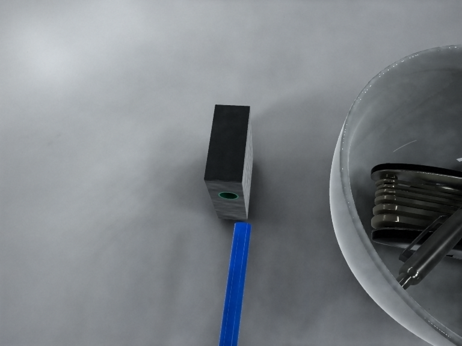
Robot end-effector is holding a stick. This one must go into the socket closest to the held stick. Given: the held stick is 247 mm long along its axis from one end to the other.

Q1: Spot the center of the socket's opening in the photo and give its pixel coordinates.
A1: (228, 195)
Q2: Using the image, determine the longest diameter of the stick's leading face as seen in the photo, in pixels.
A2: 17 px
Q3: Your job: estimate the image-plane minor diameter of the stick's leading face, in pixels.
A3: 5 px
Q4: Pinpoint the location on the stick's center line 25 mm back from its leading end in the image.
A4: (237, 277)
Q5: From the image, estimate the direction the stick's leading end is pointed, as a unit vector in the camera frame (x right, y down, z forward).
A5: [0.13, -0.91, 0.40]
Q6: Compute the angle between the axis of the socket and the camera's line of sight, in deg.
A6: 70 degrees
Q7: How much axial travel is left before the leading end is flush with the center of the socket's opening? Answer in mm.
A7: 16 mm
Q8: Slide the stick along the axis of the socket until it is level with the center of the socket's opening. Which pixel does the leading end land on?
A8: (246, 194)
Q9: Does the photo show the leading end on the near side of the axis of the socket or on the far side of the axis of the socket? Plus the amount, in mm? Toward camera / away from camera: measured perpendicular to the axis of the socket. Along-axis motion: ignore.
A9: near side, 4 mm
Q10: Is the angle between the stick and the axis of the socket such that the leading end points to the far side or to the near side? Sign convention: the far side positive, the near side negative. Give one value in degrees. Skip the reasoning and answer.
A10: 0
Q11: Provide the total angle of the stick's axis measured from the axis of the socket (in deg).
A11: 1 degree
